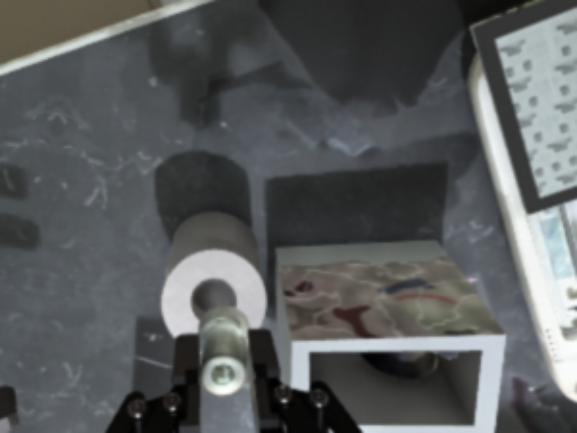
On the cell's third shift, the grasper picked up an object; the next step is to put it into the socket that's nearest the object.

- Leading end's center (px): (224, 328)
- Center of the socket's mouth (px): (214, 302)
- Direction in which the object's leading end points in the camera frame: [-0.04, -0.21, 0.98]
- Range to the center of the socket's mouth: 23.8 cm
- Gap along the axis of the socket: 36 mm
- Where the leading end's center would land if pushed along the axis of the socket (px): (218, 295)
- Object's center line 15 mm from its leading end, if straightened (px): (227, 346)
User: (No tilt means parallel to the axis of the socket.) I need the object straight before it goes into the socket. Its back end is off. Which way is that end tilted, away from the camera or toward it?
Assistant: Away from the camera.
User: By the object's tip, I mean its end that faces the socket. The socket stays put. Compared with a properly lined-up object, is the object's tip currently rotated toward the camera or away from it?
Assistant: The tip is rotated 13° toward the camera.
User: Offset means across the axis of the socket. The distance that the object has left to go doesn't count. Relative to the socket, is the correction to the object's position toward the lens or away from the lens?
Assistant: Away from the lens
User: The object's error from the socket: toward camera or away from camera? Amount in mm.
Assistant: Toward camera, 3 mm.
